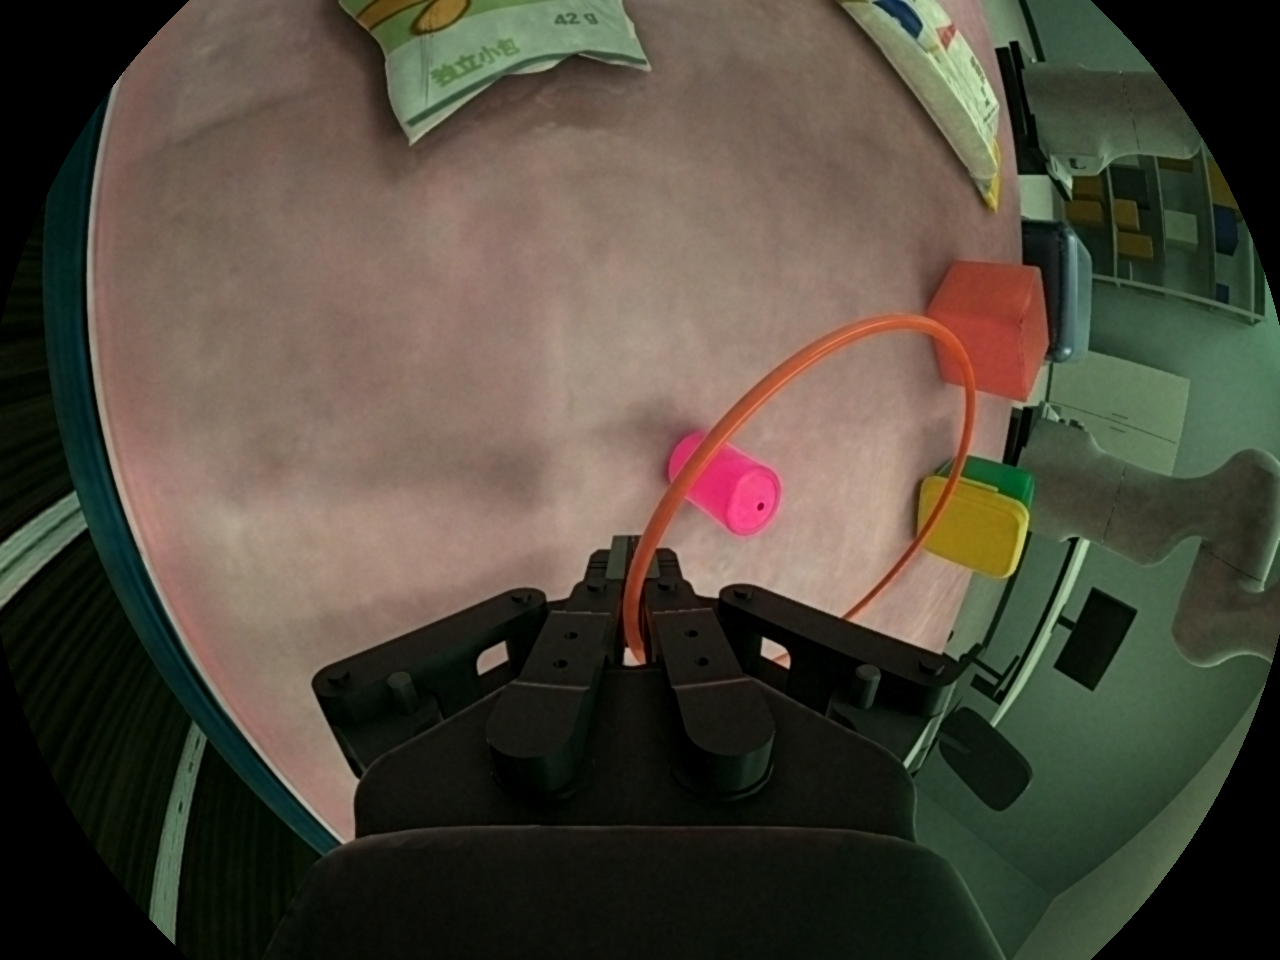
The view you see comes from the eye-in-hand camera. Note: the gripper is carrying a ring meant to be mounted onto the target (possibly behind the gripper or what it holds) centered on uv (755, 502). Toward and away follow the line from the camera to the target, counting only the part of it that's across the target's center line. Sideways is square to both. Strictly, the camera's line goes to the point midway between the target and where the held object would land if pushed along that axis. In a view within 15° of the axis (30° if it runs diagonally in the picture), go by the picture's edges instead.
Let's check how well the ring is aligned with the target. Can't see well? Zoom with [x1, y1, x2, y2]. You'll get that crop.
[490, 100, 1250, 860]
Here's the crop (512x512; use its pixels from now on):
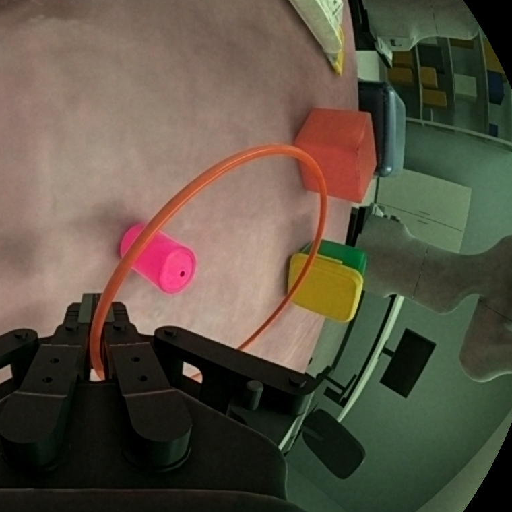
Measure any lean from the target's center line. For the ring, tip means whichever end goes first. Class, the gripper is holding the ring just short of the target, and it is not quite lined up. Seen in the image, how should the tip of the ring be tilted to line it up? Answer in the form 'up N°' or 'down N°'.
down 14°
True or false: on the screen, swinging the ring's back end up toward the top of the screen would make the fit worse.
False
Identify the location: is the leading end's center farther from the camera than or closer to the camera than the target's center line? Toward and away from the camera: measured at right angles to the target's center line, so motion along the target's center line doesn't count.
farther
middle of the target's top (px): (178,271)
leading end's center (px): (231,292)
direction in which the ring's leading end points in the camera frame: [-0.39, -0.55, 0.74]
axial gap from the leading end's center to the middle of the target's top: 35.9 mm
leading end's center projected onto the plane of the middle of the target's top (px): (183,267)
